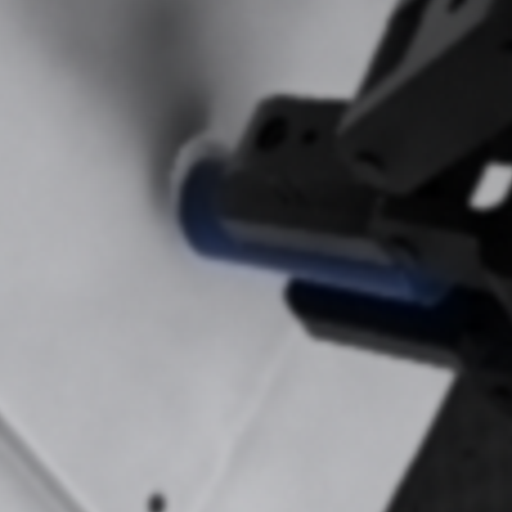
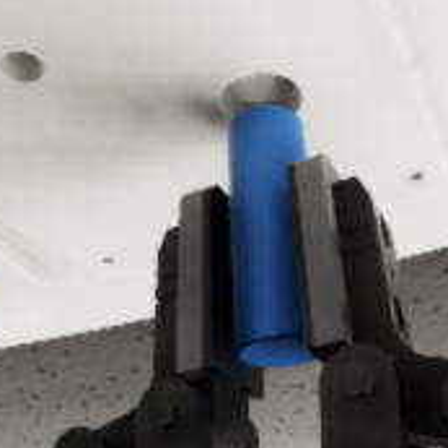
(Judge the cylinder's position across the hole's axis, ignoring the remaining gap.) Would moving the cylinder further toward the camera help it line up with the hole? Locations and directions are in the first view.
No
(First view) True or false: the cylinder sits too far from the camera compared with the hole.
False
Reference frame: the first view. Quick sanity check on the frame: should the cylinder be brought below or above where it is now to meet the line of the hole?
Above
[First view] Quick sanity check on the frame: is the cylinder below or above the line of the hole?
Below
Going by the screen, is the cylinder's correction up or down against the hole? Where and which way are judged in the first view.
The correction is up on the screen.
